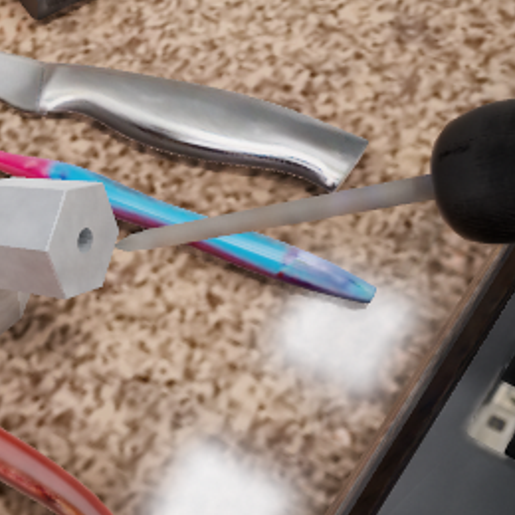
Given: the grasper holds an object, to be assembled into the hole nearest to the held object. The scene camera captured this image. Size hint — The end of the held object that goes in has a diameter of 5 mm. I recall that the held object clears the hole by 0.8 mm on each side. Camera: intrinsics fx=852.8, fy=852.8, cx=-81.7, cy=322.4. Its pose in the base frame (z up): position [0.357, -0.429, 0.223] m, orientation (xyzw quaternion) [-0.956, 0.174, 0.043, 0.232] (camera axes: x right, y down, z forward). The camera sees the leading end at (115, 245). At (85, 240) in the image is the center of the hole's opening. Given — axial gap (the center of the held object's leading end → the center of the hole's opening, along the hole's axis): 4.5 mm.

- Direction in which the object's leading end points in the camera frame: [-0.62, 0.08, 0.78]
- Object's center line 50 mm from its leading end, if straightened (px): (313, 268)
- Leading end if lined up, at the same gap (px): (100, 242)
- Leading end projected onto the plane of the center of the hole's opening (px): (100, 243)
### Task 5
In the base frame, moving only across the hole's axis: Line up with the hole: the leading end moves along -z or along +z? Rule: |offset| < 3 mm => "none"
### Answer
+z
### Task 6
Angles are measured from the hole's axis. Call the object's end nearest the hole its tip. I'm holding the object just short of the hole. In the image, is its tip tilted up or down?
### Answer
Down
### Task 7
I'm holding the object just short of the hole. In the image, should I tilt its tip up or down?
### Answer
Up
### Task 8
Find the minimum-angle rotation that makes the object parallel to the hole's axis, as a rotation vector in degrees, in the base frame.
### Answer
[12, 7, -7]
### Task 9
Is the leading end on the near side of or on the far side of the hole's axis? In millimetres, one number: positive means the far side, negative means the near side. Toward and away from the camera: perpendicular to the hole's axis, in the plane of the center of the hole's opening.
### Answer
7
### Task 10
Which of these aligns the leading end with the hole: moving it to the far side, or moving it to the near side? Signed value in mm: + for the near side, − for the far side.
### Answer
7
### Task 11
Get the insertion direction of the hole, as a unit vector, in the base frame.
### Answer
[-0.60, 0.67, -0.43]
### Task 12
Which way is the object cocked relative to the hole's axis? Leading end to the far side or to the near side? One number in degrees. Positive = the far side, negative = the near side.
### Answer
7
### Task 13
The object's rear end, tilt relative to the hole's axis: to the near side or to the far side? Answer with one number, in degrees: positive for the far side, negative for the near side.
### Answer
-7
